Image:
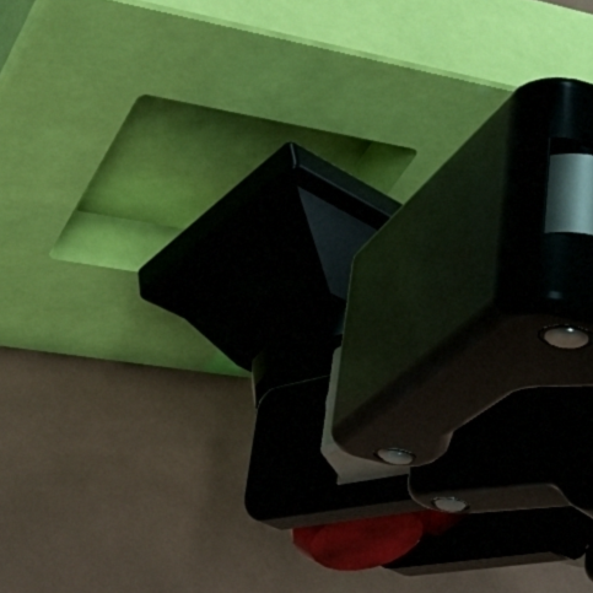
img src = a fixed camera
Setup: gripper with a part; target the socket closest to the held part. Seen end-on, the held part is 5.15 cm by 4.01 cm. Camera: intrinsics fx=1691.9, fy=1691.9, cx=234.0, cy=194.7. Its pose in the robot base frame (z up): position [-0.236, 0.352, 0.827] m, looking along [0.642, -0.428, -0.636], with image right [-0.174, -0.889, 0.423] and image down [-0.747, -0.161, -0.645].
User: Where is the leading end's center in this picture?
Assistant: (314, 259)
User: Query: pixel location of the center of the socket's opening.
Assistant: (232, 204)
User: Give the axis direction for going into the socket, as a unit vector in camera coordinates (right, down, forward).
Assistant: [-0.17, -0.75, 0.64]
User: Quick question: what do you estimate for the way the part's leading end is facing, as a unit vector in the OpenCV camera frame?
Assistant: [-0.14, -0.72, 0.68]
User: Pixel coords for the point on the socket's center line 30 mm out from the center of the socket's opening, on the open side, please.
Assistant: (262, 334)
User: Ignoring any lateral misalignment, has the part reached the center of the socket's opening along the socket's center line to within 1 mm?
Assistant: No
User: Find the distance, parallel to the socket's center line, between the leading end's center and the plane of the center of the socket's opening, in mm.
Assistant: 15.8 mm
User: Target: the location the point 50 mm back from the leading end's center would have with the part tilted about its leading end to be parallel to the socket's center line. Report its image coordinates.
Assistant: (378, 500)
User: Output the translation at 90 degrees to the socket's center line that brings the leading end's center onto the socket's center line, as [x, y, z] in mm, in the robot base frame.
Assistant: [0.0, 10.9, -5.6]
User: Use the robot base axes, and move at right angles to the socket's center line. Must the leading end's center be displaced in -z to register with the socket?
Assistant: Yes
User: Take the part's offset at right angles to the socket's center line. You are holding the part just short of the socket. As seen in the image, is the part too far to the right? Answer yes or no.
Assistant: Yes
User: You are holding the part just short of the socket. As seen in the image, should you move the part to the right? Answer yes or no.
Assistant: No
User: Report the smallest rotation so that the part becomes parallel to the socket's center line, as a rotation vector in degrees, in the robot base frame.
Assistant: [0, -1, 3]
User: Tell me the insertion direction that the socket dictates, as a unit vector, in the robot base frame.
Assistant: [1.00, 0.00, 0.00]
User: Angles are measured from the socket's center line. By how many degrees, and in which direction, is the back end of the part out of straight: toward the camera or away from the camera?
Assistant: 3°, toward the camera
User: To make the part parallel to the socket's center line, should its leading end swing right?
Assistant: No
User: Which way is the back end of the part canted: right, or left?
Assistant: It's canted left.
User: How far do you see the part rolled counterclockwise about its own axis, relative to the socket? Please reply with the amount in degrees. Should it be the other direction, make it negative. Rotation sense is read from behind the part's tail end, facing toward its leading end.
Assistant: -17
